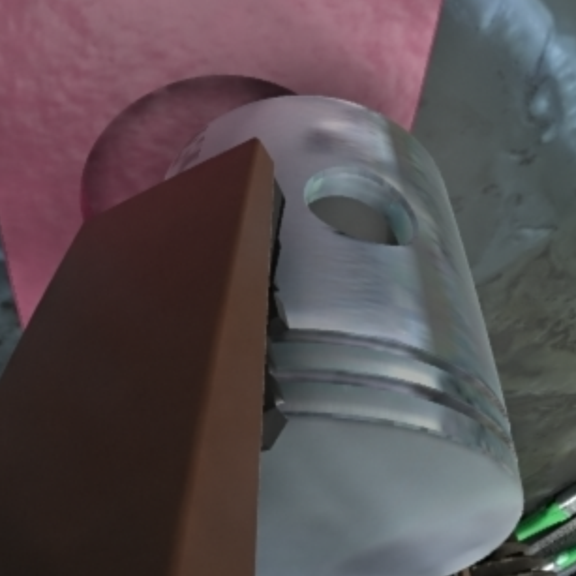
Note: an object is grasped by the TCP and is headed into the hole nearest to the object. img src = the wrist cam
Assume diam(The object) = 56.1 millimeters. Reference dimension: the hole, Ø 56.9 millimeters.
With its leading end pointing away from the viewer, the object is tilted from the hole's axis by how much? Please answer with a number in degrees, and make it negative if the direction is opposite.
+3

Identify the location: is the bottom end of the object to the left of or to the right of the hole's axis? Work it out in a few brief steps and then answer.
Leading end at (303,228), hole at (217,201)
Gap along the axis ≈ 13.9 mm
Pushed straight in, it lands at (289,188)
Its miss has a component of 73.1 px to the right
Scale that way ≈ 4.8 px/mm
Offset = 73.1 / 4.8 = 15.2 mm
So: right

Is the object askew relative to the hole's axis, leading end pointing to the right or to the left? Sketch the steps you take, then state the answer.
Leading end at (303,228)
50 mm back along its center line: (298,459)
If it were straight, that would be at (381,452)
The difference has a component of 82.8 px to the left
At about 7.41 px/mm, that's 82.8 / 7.41 = 11.2 mm
Its back end leans asin(11.2 / 50) = 13° that way, so its leading end points to the right
So: right

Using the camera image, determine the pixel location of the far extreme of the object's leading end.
(323,327)

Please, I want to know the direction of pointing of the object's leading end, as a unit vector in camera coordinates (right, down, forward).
[0.04, -0.65, 0.76]

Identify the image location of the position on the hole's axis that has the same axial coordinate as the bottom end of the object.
(224,243)
